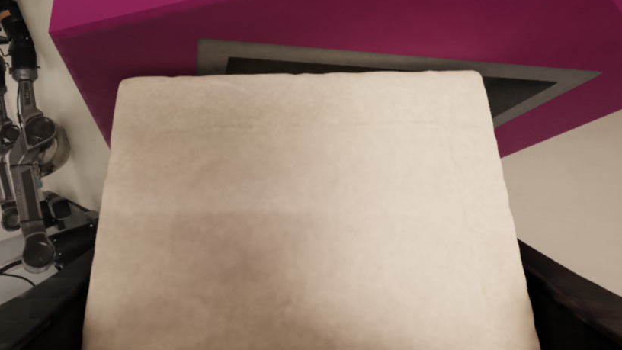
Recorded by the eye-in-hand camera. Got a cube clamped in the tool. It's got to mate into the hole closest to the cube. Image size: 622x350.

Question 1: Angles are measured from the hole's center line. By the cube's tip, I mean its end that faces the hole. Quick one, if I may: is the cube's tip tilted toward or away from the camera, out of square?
Away

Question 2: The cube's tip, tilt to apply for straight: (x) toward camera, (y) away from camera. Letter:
x

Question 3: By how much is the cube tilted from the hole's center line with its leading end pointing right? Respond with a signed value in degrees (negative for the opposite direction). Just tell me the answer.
-0.2

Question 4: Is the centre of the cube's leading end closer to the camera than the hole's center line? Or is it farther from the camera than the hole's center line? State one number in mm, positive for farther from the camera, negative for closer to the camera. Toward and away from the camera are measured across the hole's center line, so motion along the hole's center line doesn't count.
-4.3

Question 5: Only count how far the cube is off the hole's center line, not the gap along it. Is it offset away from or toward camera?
Toward

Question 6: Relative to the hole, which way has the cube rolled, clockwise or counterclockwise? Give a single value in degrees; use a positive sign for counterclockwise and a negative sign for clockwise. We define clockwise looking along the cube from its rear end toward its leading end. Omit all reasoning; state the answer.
12.3

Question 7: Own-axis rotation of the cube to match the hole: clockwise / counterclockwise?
clockwise

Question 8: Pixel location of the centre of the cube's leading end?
(296, 138)

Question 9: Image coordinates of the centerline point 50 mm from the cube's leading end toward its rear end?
(302, 318)

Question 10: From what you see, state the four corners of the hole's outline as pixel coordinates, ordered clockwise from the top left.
(228, 56), (559, 81), (407, 164), (208, 157)

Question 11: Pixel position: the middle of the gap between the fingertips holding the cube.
(302, 243)

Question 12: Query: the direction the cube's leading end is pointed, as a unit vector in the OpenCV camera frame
[-0.02, -0.92, 0.39]

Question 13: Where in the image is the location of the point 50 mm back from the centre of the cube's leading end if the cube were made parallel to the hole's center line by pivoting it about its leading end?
(302, 317)

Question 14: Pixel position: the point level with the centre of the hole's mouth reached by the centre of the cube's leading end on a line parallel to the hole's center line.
(295, 126)
